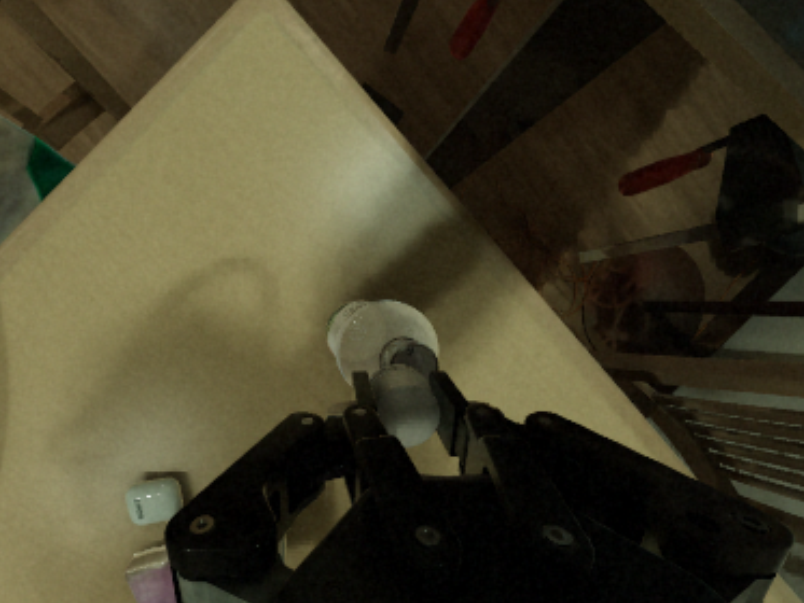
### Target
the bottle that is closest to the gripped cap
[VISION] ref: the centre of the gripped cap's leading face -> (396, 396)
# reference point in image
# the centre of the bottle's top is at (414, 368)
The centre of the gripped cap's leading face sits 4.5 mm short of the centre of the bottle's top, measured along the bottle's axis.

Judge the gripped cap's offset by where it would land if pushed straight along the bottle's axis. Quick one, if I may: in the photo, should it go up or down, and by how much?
Up, 13 mm
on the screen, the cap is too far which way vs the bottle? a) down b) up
a
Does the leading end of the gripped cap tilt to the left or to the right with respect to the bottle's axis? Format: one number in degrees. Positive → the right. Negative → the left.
+4
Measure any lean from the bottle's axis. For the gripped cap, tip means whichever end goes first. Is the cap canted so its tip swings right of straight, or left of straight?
Right
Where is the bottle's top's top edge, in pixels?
(414, 342)
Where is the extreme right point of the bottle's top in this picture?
(439, 367)
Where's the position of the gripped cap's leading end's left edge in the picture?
(362, 395)
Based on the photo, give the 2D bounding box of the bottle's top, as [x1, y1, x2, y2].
[389, 343, 438, 392]
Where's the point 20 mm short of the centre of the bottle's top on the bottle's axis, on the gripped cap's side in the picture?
(428, 377)
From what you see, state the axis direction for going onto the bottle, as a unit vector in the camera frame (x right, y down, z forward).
[-0.08, -0.12, 0.99]
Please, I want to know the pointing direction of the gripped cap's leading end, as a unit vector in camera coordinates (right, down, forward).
[-0.01, -0.25, 0.97]
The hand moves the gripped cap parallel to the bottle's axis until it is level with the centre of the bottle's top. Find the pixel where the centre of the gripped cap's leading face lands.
(393, 393)
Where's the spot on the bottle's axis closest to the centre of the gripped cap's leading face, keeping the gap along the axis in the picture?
(417, 370)
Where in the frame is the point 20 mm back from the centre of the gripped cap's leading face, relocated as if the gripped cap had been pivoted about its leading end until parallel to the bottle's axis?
(408, 408)
